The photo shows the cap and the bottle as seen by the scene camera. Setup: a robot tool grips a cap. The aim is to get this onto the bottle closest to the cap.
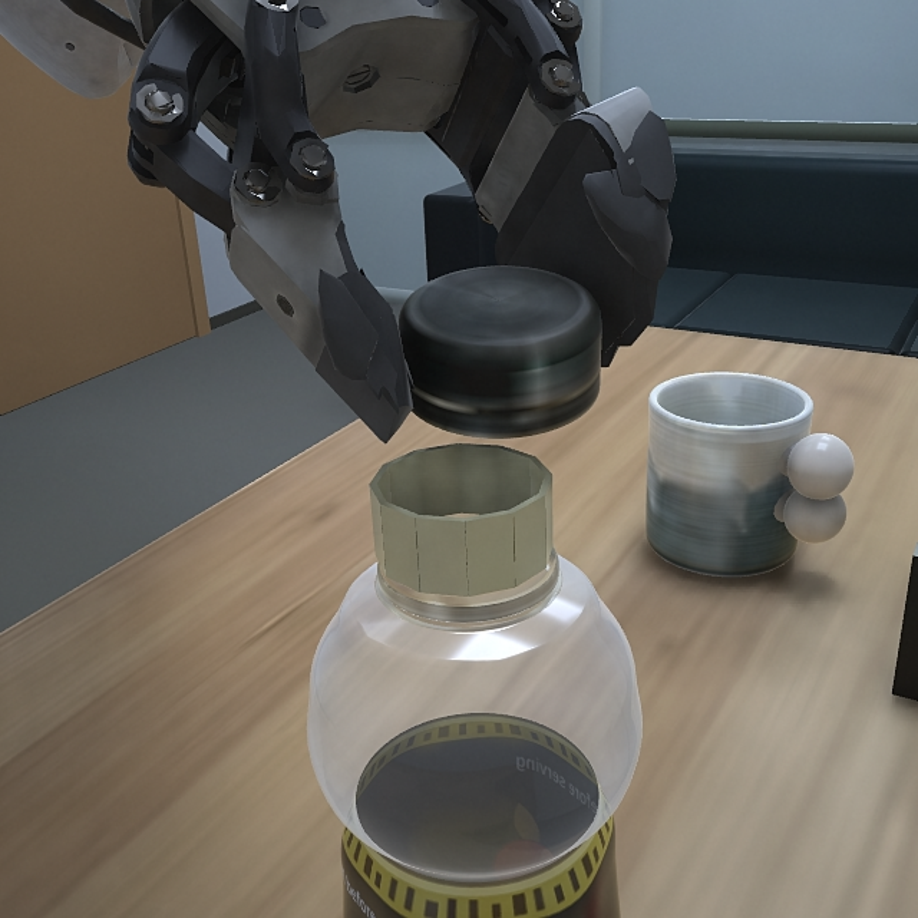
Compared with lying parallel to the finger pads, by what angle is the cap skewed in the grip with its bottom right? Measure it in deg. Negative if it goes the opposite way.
-1

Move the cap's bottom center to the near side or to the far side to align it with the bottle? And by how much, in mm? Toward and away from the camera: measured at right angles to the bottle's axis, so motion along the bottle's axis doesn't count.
near side, 22 mm

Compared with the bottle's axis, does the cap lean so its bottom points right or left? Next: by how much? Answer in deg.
0°

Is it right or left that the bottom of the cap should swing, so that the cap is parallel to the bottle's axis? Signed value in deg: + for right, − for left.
0

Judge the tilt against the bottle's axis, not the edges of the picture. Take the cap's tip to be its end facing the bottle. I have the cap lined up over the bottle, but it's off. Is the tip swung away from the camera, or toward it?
Away from the camera.

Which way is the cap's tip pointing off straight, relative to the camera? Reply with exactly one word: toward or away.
away
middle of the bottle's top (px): (461,479)
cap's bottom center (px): (500,386)
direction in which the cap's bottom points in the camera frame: [0.04, 0.83, 0.56]
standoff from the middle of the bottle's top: 11 mm
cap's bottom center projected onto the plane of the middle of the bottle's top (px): (501,433)
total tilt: 10°
